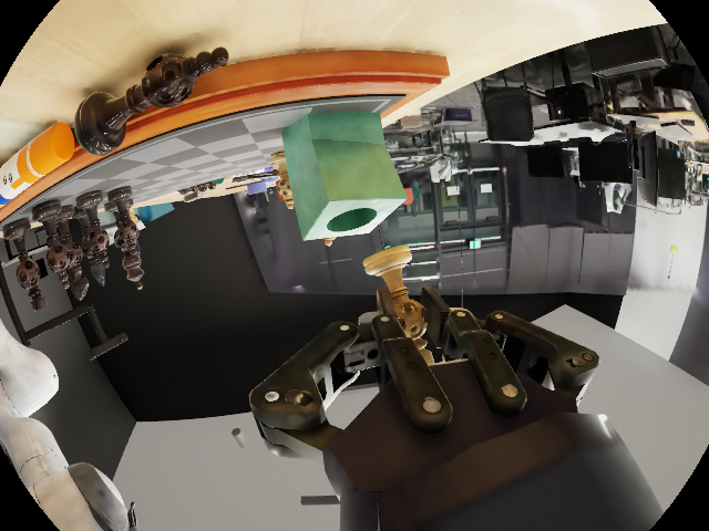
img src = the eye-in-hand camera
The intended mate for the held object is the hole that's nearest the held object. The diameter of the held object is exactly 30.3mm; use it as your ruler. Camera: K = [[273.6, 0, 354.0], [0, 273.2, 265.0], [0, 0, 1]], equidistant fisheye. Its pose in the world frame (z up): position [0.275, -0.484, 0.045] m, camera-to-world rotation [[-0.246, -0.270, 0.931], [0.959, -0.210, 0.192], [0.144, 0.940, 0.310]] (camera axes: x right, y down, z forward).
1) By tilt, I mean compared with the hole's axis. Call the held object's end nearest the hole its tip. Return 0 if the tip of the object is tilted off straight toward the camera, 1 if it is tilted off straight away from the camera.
0
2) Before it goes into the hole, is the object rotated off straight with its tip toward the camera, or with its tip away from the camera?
It's rotated with its tip toward the camera.
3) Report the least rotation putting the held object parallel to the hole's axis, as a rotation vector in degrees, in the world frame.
[1, -3, 1]
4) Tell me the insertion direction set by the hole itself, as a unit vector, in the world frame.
[0.52, -0.03, -0.85]
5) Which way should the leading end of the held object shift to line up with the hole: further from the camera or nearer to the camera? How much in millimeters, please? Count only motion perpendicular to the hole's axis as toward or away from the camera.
1 mm further
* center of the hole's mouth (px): [352, 220]
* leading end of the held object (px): [385, 252]
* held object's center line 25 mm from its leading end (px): [398, 290]
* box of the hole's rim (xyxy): [326, 208, 377, 231]
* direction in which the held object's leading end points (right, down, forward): [-0.30, -0.94, 0.16]
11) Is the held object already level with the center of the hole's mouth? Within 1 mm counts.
no
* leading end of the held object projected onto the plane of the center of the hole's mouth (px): [372, 213]
